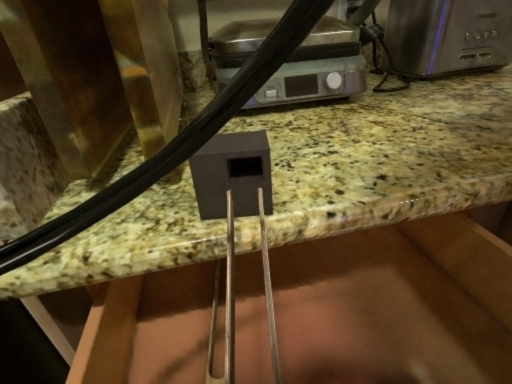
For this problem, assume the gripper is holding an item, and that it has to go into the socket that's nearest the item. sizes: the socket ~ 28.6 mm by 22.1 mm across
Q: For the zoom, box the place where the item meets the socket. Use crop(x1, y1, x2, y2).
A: crop(180, 110, 380, 310)
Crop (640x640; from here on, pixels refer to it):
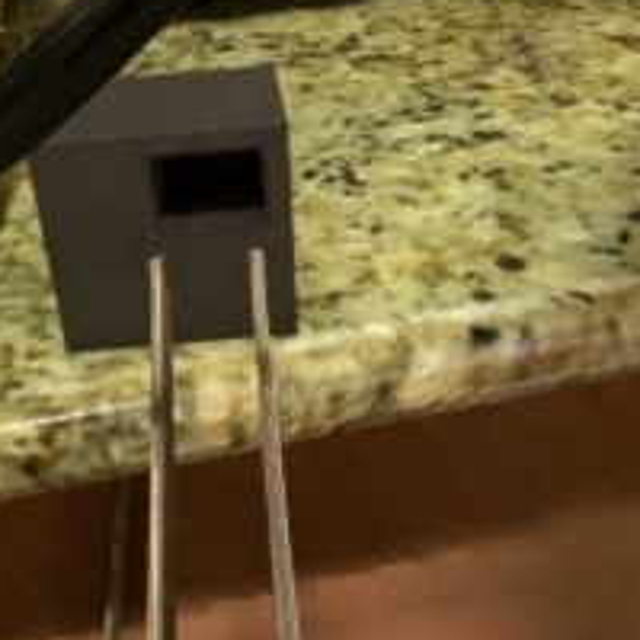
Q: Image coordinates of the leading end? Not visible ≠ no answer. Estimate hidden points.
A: (209, 277)
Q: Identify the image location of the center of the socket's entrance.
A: (209, 192)
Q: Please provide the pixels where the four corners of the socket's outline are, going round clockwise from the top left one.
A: (148, 157), (262, 147), (267, 225), (158, 235)
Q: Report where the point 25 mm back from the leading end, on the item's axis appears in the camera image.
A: (213, 363)
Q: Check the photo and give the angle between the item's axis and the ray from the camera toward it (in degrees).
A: 46
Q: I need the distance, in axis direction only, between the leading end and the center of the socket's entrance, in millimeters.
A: 31
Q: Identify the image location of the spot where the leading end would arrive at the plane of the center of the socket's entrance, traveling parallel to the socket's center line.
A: (206, 215)
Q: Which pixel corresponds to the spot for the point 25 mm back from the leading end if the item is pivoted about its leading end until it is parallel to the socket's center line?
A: (211, 341)
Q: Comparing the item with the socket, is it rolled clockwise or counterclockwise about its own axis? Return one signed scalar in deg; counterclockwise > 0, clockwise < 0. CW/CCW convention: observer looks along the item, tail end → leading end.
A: 0
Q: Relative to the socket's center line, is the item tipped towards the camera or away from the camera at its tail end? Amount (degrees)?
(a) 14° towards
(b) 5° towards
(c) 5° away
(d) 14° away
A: d
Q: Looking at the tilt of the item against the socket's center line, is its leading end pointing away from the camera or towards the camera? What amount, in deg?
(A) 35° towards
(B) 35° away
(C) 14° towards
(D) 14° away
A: C
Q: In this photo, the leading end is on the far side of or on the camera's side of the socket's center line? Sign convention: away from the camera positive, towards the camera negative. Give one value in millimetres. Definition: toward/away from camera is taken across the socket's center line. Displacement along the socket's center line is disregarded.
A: 6
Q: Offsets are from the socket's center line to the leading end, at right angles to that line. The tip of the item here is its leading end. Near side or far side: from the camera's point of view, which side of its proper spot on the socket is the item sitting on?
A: Far side
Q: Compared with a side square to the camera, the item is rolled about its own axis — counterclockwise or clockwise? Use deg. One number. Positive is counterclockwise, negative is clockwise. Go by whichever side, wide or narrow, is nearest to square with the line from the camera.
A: 3
